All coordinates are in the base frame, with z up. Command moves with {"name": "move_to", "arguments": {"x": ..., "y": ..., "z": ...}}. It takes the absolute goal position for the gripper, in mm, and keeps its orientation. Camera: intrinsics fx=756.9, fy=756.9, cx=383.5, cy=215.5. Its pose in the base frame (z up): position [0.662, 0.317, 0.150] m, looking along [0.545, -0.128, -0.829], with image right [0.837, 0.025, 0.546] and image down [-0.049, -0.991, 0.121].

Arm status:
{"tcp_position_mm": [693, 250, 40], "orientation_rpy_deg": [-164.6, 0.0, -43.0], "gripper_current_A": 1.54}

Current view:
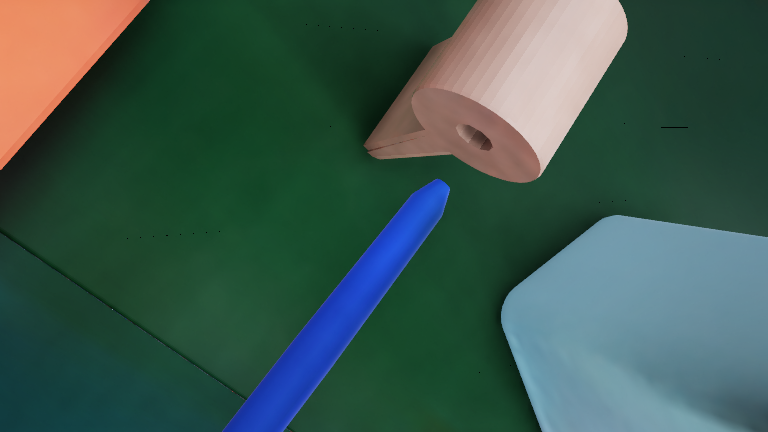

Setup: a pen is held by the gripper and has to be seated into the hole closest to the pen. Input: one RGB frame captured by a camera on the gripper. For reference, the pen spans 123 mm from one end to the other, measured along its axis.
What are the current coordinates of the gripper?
[693, 250, 40]
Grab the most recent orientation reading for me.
[-164.6, 0.0, -43.0]
